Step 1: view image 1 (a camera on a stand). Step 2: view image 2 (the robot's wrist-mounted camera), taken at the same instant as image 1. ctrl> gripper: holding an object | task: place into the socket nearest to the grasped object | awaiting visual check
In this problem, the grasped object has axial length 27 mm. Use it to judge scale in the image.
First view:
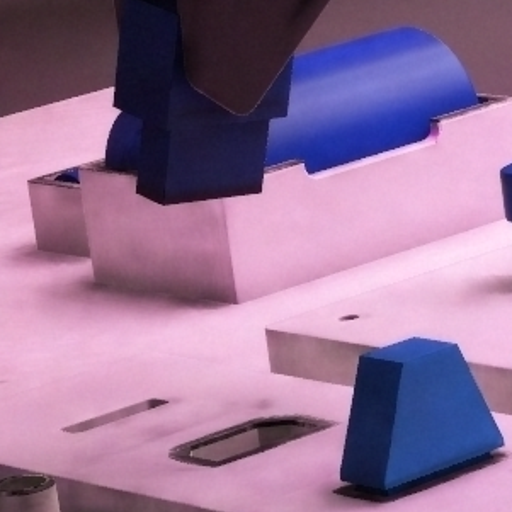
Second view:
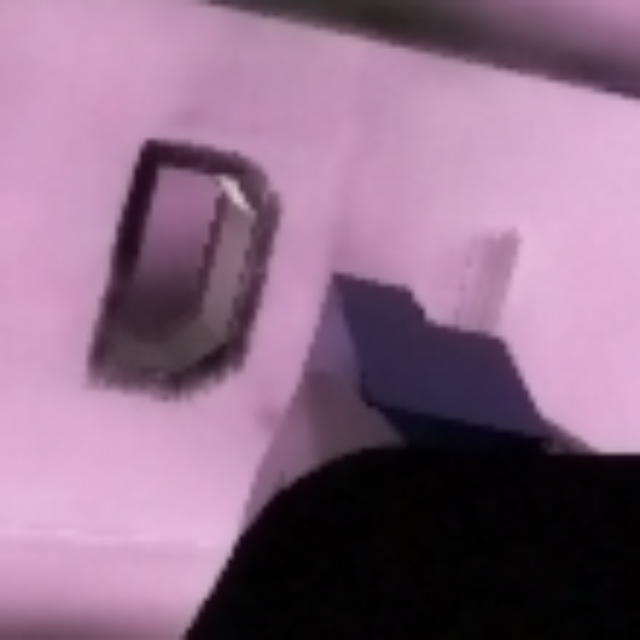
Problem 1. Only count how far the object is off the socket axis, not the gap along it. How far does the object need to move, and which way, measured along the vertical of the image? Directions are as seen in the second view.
1 mm toward the bottom
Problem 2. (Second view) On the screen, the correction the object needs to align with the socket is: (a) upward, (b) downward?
(b) downward
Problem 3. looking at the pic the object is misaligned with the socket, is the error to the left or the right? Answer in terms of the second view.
to the right
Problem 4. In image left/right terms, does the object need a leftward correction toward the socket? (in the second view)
Yes
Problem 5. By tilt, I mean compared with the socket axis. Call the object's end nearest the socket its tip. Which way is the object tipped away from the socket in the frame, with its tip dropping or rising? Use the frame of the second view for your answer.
rising
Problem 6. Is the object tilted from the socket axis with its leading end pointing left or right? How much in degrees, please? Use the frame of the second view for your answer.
right, 13.7°
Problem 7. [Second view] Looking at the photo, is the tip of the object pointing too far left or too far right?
It's pointing too far right.
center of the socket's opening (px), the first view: [246, 438]
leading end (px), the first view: [192, 190]
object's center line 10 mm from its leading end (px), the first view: [199, 119]
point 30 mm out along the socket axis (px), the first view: [216, 227]
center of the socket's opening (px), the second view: [190, 274]
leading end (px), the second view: [359, 391]
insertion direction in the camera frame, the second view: [-0.43, -0.22, 0.87]
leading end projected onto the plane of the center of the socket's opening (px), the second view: [217, 262]
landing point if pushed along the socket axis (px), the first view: [228, 439]
